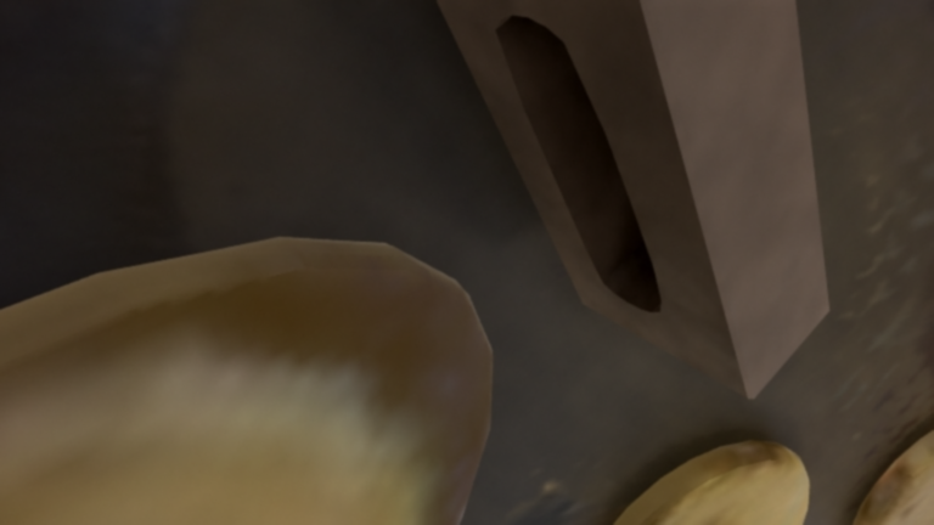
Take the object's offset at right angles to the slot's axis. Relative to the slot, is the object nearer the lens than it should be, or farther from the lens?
Nearer
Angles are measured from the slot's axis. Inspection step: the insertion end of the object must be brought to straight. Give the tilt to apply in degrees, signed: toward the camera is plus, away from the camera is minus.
12°
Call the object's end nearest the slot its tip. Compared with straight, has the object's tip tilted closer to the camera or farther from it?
Farther from the camera.
